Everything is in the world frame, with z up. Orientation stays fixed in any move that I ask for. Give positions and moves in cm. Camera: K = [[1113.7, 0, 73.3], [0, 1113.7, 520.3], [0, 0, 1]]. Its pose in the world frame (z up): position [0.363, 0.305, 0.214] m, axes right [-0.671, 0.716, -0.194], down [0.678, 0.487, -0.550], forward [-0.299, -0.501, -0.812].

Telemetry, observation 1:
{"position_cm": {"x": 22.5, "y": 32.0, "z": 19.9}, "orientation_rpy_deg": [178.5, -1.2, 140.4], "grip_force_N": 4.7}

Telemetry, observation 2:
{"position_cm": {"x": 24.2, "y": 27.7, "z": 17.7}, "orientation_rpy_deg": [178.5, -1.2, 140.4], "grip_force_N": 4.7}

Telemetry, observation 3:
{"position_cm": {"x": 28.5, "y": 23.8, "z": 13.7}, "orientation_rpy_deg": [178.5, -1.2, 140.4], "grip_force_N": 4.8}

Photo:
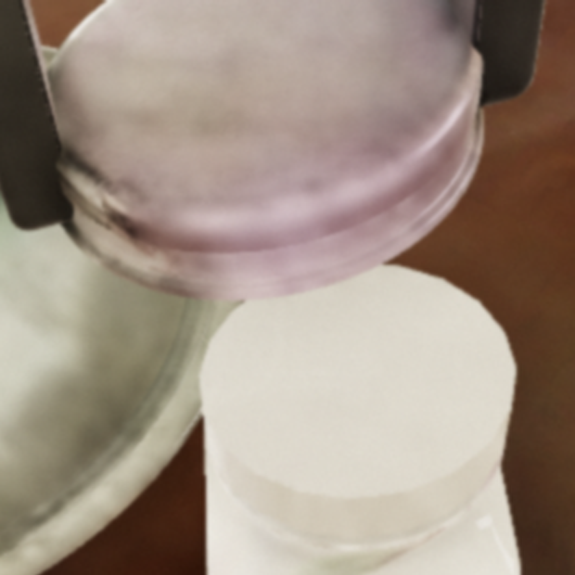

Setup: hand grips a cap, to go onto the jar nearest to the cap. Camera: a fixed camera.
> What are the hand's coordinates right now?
{"x": 28.5, "y": 23.8, "z": 13.7}
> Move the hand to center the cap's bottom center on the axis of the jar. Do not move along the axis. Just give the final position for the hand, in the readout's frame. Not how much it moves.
{"x": 28.1, "y": 24.8, "z": 13.7}
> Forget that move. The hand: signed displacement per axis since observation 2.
{"x": 4.3, "y": -3.9, "z": -4.0}
